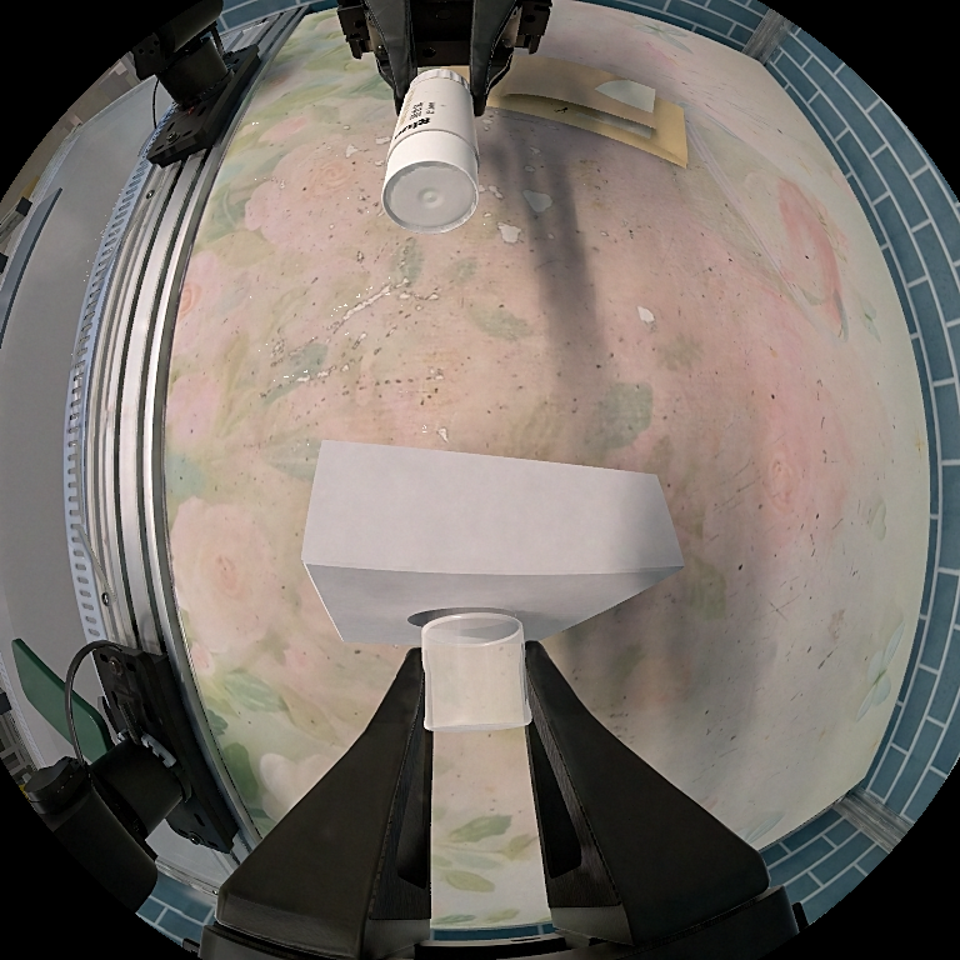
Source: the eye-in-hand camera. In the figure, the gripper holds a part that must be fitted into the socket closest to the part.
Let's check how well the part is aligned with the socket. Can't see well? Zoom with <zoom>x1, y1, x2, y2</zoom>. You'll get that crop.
<zoom>350, 540, 560, 750</zoom>
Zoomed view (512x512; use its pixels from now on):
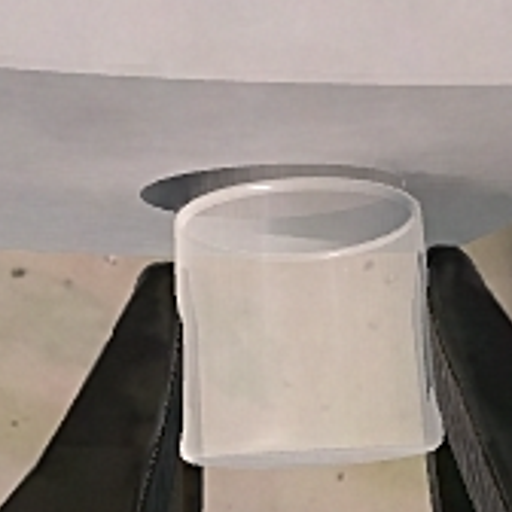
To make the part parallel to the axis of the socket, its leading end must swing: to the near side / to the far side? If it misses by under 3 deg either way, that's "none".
Near side
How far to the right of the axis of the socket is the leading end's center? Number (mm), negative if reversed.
+2.6
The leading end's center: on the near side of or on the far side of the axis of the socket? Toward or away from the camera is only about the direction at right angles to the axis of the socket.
Near side
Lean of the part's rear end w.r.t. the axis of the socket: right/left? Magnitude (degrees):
0.3 deg left
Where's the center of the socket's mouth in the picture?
[272, 194]
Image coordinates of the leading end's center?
[298, 220]
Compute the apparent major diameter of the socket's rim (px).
264
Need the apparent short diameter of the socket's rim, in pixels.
53
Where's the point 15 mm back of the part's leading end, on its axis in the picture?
[306, 358]
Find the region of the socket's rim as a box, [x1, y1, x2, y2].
[140, 163, 403, 218]
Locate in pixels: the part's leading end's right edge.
[419, 212]
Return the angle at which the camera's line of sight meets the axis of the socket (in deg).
78.3
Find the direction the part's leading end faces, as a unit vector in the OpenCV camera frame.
[-0.06, -0.75, 0.66]
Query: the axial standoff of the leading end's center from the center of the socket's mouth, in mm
3.5
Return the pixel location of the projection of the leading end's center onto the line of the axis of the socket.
[273, 225]
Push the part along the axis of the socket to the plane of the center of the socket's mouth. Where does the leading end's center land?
[296, 188]
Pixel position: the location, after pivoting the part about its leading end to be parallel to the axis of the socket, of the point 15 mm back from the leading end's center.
[307, 360]
